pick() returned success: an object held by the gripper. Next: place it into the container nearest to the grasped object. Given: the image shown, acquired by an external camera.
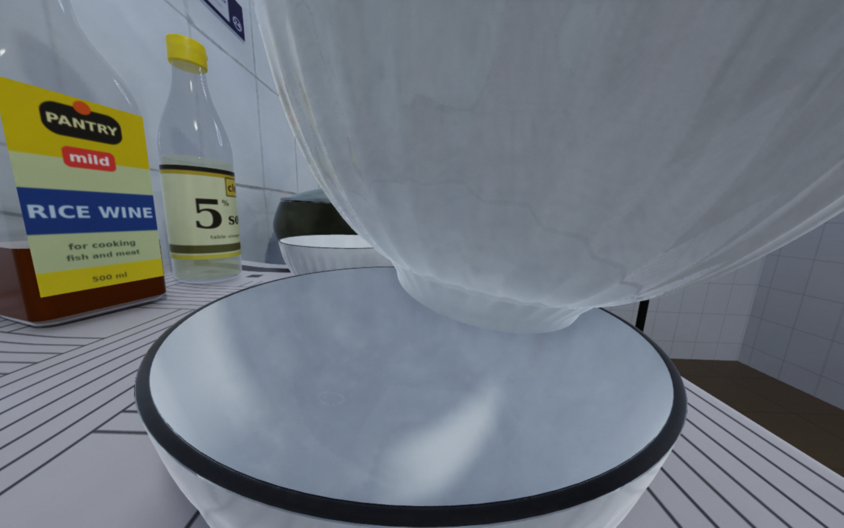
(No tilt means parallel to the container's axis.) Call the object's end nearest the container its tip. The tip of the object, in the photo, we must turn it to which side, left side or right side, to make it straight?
right

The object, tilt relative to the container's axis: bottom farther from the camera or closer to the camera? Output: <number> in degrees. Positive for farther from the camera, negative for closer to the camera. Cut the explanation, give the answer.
10

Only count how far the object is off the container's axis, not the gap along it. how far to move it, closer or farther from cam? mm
closer, 8.4 mm

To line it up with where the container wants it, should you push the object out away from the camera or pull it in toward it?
Pull in

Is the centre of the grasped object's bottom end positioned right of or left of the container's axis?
right

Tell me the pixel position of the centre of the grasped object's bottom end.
x=483, y=280

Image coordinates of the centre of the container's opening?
x=416, y=304

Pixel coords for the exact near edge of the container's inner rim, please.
x=331, y=500

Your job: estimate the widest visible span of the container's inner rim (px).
521 px

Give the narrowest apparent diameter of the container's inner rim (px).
235 px

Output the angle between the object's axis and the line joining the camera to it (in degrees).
68 degrees

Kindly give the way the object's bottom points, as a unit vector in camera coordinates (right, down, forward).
[-0.12, 0.92, 0.36]

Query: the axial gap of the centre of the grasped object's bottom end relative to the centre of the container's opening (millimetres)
6.6 mm

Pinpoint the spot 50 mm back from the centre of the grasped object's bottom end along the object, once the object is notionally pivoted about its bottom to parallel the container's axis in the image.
x=497, y=108

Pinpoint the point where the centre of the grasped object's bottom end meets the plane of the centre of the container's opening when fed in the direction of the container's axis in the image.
x=481, y=300

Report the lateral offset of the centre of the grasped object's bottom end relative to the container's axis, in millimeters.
21.4 mm
